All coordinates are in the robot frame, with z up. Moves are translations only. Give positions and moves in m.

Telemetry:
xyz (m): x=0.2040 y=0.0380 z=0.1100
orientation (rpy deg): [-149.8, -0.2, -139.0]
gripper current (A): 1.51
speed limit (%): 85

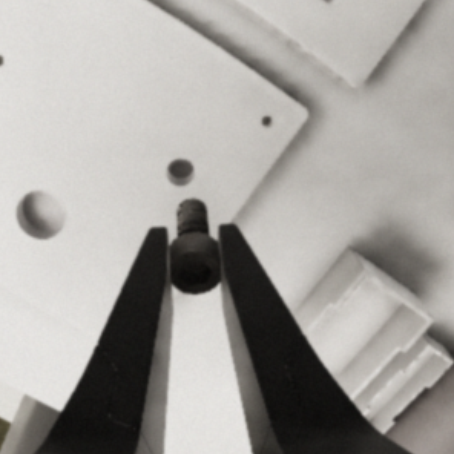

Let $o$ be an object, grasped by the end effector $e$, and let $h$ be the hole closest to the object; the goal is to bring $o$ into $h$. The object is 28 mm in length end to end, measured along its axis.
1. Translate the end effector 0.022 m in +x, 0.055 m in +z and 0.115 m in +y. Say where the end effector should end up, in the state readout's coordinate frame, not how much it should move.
x=0.2260 y=0.1530 z=0.1650
